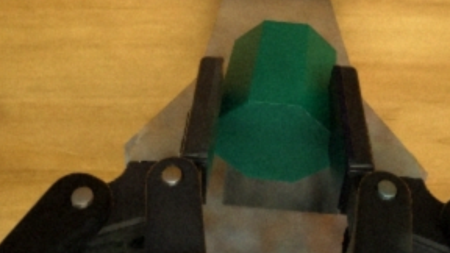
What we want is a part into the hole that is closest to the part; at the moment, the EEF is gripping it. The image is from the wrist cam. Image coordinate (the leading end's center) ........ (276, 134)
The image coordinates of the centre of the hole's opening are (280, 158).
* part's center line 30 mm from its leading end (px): (279, 75)
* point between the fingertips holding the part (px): (276, 81)
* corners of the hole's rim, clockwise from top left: (231, 110), (328, 120), (338, 214), (222, 204)
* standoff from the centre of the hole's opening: 14 mm
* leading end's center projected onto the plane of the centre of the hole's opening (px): (270, 157)
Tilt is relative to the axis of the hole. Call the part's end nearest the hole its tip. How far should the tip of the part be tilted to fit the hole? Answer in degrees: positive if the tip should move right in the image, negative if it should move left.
-7°
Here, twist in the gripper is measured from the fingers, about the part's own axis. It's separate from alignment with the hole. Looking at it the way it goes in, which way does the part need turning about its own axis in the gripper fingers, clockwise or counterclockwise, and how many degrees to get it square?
6° counterclockwise
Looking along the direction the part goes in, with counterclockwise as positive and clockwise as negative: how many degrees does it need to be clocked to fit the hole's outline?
6°
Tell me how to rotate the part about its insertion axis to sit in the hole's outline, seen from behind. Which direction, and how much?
Counterclockwise, 6 degrees
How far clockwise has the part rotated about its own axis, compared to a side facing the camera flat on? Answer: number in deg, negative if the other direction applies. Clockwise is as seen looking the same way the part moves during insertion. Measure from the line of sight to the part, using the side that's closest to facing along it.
4
